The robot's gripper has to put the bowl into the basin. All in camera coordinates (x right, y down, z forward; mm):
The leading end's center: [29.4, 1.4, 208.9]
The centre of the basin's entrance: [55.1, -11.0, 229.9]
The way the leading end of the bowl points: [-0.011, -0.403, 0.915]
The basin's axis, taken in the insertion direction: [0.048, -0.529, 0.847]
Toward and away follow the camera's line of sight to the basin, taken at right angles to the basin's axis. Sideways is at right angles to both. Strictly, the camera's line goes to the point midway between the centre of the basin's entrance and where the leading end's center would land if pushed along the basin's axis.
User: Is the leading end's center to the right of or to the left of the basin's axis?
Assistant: left

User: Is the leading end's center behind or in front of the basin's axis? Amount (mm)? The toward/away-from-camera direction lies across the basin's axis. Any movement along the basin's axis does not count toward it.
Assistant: 8 mm in front

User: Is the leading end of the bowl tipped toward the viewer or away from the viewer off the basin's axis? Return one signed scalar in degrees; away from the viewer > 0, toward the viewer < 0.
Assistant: +7

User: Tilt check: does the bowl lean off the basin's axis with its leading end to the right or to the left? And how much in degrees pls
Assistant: 6° left
